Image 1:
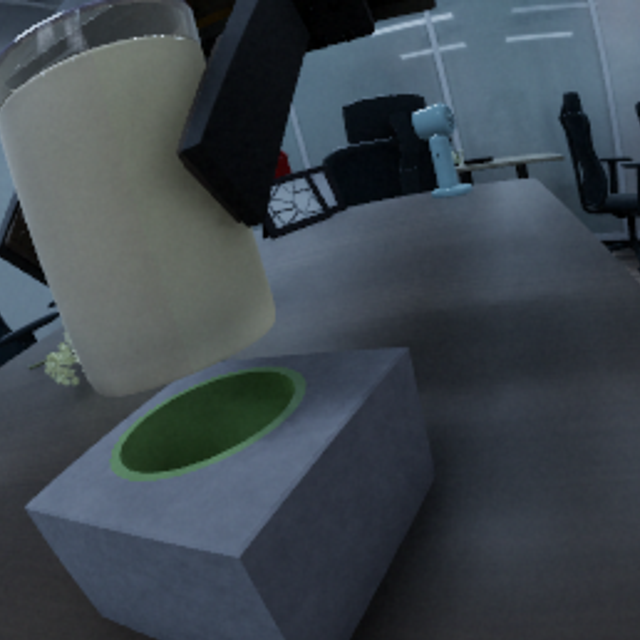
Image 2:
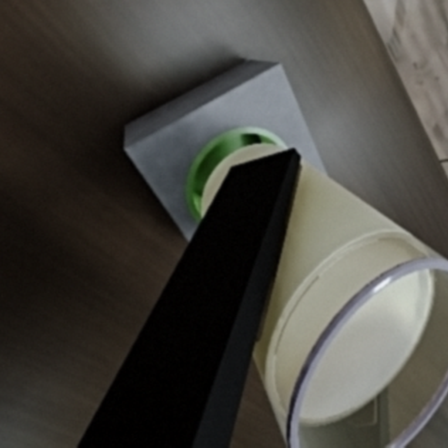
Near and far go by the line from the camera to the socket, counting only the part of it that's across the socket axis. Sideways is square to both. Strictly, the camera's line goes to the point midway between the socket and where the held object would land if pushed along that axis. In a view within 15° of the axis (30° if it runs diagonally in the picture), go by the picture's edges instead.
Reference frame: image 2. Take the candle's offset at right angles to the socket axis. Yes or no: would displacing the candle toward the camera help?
No
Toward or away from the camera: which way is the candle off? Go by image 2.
Toward the camera
